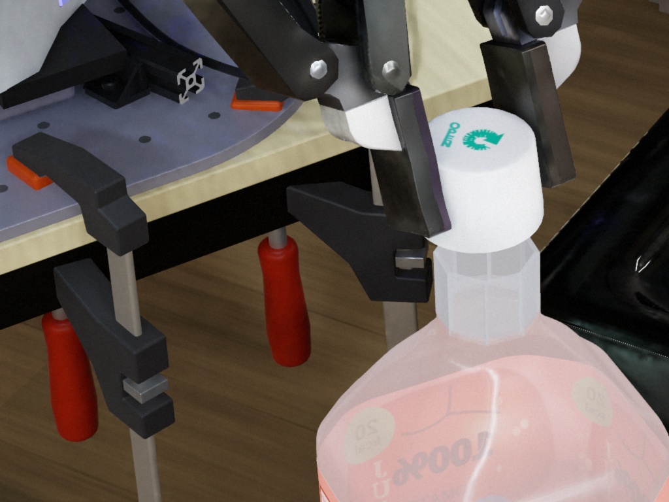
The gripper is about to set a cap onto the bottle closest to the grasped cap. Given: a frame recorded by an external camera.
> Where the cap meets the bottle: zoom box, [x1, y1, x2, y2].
[340, 60, 630, 350]
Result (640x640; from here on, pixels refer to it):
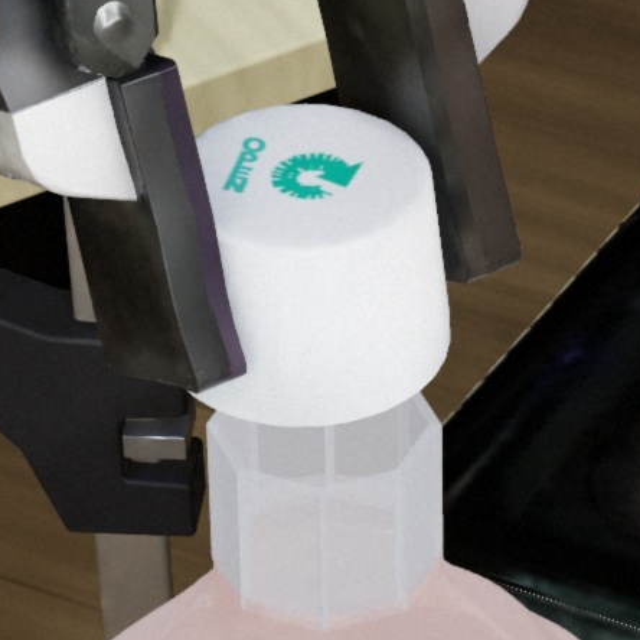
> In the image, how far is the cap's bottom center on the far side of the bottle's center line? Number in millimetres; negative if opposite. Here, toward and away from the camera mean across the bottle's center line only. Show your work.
Bottom at (306, 341), bottle at (323, 424)
Gap along the axis ≈ 17.2 mm
Pushed straight on, it lands at (309, 461)
Its miss has a component of 36.6 px toward the camera
Scale that way ≈ 5.18 px/mm
Offset = 36.6 / 5.18 = 7.1 mm
Answer: -7.1
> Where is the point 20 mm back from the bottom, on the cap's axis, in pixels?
(301, 198)
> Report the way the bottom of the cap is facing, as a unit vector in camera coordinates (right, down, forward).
[0.06, 0.79, 0.61]
